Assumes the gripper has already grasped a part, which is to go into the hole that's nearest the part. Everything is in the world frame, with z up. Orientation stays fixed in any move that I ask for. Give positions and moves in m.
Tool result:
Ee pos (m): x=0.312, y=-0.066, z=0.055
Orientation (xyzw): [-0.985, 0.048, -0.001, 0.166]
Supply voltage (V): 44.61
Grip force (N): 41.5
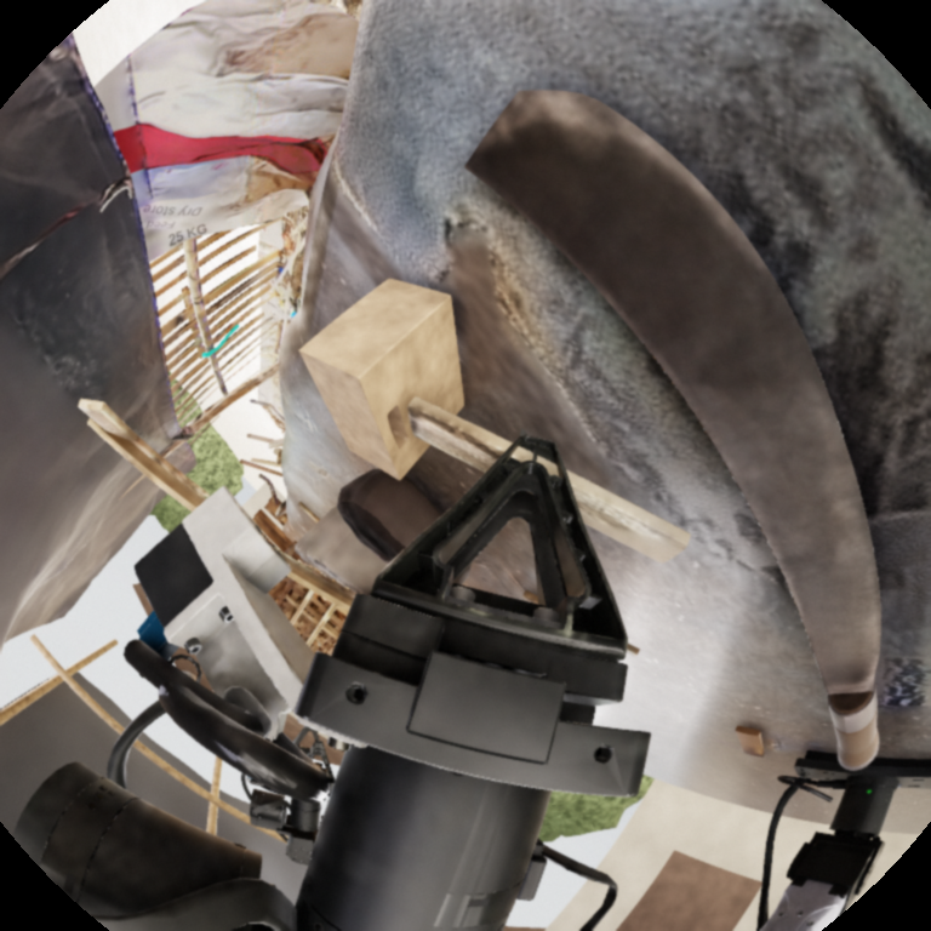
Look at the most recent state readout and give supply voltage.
44.61 V
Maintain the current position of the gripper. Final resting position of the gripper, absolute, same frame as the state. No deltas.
x=0.312, y=-0.066, z=0.055
